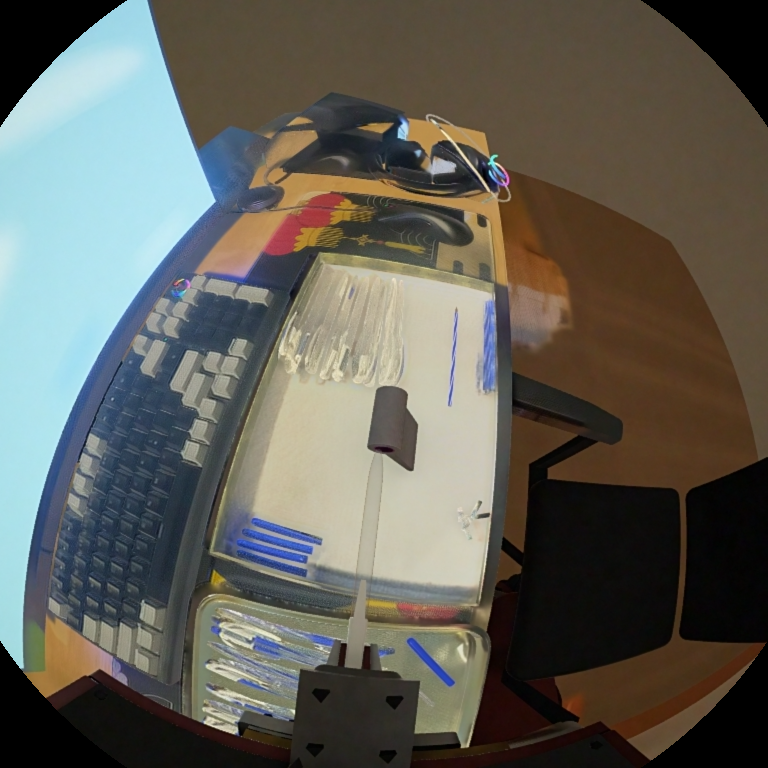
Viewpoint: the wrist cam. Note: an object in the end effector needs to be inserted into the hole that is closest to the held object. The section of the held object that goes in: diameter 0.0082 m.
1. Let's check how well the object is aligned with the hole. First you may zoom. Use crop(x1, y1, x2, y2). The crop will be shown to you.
crop(320, 420, 420, 520)
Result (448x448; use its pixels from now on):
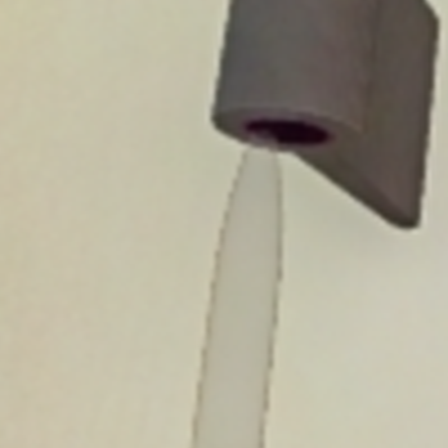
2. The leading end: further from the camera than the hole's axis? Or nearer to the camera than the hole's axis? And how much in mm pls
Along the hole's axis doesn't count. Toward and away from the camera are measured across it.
Can't tell exactly from this view: somewhere between 11.0 mm nearer and 1.0 mm nearer. A closer look or another angle would help.
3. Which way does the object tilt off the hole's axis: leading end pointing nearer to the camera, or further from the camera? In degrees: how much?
11° further
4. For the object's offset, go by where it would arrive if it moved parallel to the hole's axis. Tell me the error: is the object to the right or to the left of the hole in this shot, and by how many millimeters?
To the left, 3.3 millimeters
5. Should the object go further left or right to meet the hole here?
right
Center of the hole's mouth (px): [287, 132]
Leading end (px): [263, 136]
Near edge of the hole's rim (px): [289, 120]
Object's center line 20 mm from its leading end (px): [247, 270]
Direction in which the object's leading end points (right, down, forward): [0.10, -0.77, 0.63]
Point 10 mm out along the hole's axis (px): [278, 200]
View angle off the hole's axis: 73°
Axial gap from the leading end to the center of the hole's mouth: 2.5 mm
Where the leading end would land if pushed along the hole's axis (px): [265, 119]
